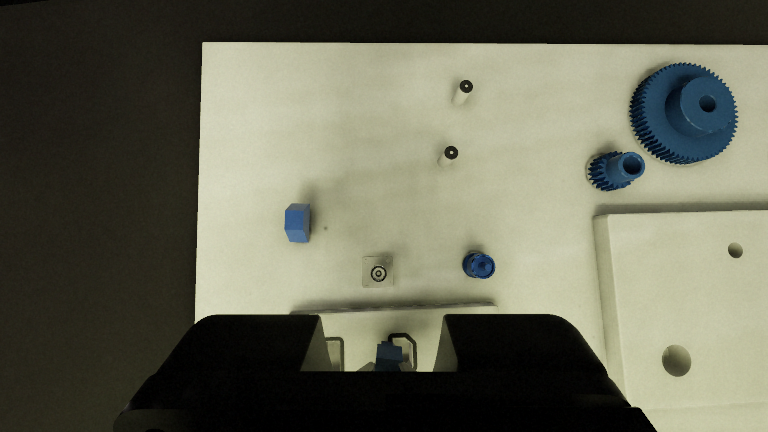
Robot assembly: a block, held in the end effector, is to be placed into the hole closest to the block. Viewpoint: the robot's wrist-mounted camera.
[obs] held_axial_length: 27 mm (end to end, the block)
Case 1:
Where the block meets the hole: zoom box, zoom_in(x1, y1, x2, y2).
zoom_in(350, 310, 450, 410)
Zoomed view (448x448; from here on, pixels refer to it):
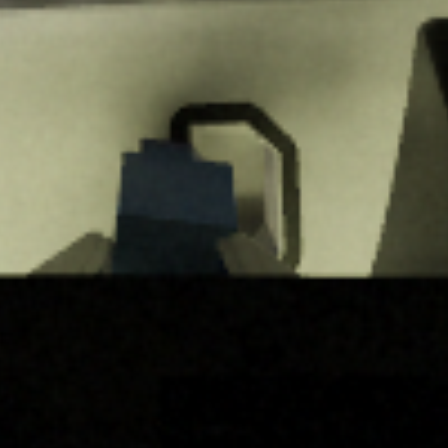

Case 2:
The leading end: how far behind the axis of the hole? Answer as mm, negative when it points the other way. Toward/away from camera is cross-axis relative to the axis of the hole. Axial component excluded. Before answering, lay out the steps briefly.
Leading end at [167, 211], hole at [236, 206]
Gap along the axis ≈ 3.3 mm
Pushed straight in, it lands at [165, 202]
Its miss has a component of 25.7 px toward the viewer
Scale that way ≈ 8.64 px/mm
Offset = 25.7 / 8.64 = 3.0 mm
Answer: -3.0

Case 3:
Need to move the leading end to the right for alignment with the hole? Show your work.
Leading end at [167, 211], hole at [236, 206]
Gap along the axis ≈ 3.3 mm
Pushed straight in, it lands at [165, 202]
Its miss has a component of 66.9 px to the left
Scale that way ≈ 8.4 px/mm
Offset = 66.9 / 8.4 = 8.0 mm
Answer: yes

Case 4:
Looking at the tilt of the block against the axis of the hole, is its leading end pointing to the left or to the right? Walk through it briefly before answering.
Leading end at [167, 211]
10 mm back along its center line: [166, 249]
If it were straight, that would be at [173, 240]
The difference has a component of 8.7 px to the left
At about 9.12 px/mm, that's 8.7 / 9.12 = 1.0 mm
Its tail end leans asin(1.0 / 10) = 6° that way, so its leading end points to the right
Answer: right
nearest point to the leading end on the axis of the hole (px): [239, 215]
